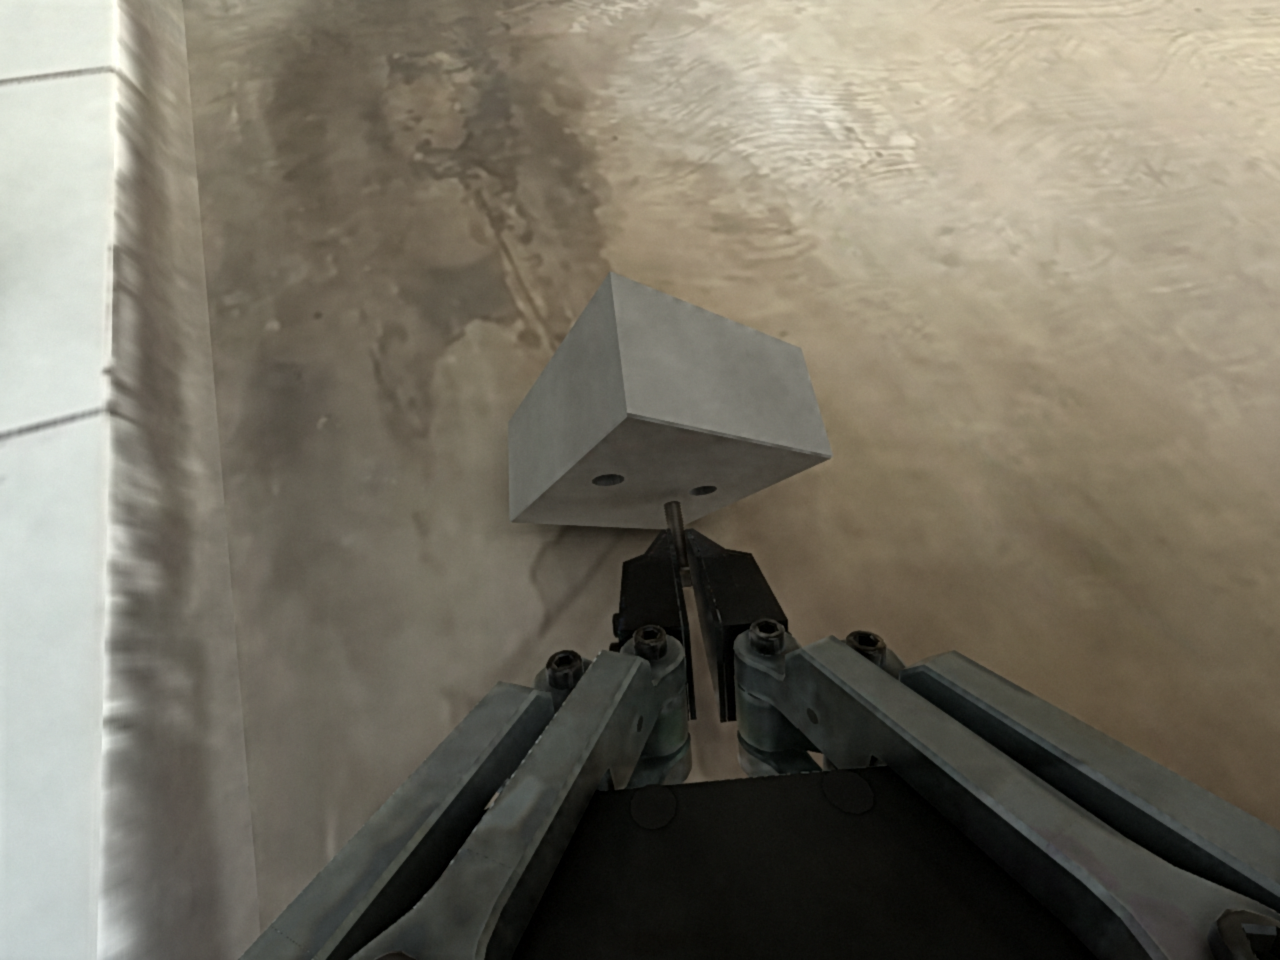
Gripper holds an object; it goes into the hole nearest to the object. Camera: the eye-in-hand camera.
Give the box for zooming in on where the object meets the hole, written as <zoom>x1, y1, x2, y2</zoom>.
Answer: <zoom>600, 440, 740, 580</zoom>
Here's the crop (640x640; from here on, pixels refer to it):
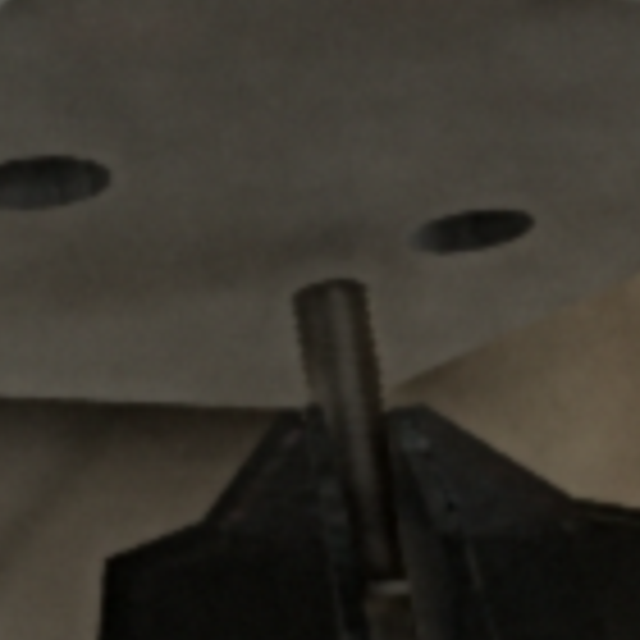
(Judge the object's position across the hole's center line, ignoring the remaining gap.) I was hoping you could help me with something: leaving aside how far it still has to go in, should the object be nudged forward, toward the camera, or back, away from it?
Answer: back
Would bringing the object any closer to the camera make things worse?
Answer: Yes
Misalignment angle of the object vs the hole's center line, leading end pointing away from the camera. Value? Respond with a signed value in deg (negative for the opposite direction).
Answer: -1
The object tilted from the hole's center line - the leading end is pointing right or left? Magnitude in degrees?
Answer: 0°
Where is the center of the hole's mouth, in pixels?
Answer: [469, 232]
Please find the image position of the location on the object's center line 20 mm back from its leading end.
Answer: [372, 579]
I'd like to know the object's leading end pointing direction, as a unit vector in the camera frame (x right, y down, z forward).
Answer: [-0.12, -0.93, 0.34]
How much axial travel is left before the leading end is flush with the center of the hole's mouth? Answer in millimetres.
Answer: 3 mm
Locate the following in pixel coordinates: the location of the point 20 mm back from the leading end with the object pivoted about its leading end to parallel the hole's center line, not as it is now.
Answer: [373, 578]
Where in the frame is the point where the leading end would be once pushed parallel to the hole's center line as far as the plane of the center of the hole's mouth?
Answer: [323, 244]
